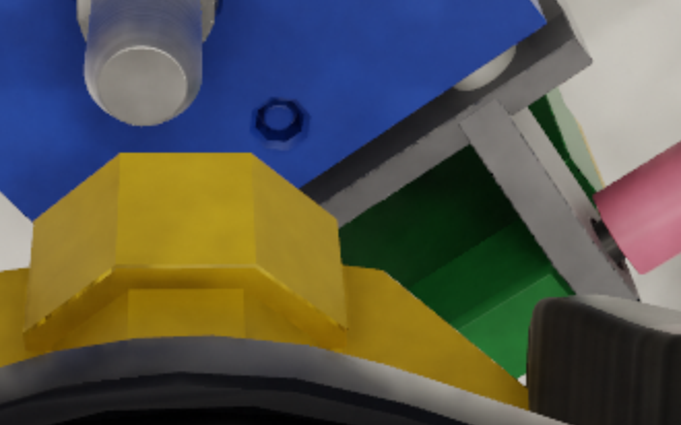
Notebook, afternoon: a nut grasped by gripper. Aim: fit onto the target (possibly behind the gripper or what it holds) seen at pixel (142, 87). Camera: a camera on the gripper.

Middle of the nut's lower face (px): (187, 260)
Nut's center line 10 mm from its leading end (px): (187, 323)
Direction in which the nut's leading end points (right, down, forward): [-0.06, -0.71, 0.71]
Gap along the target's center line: 37.0 mm
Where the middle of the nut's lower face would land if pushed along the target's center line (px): (186, 104)
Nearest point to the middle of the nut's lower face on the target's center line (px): (135, 242)
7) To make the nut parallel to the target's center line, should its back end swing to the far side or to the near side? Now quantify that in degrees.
Near side, 10°
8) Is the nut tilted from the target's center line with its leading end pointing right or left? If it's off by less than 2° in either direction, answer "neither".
neither
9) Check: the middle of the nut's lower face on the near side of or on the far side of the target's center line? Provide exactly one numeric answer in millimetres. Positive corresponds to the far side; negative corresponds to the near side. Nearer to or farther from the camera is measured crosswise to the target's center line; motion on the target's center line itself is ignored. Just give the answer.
2.4
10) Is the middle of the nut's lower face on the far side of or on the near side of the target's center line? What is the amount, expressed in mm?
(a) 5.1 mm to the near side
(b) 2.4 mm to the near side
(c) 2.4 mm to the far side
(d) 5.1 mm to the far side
c
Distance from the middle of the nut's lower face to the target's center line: 6.4 mm
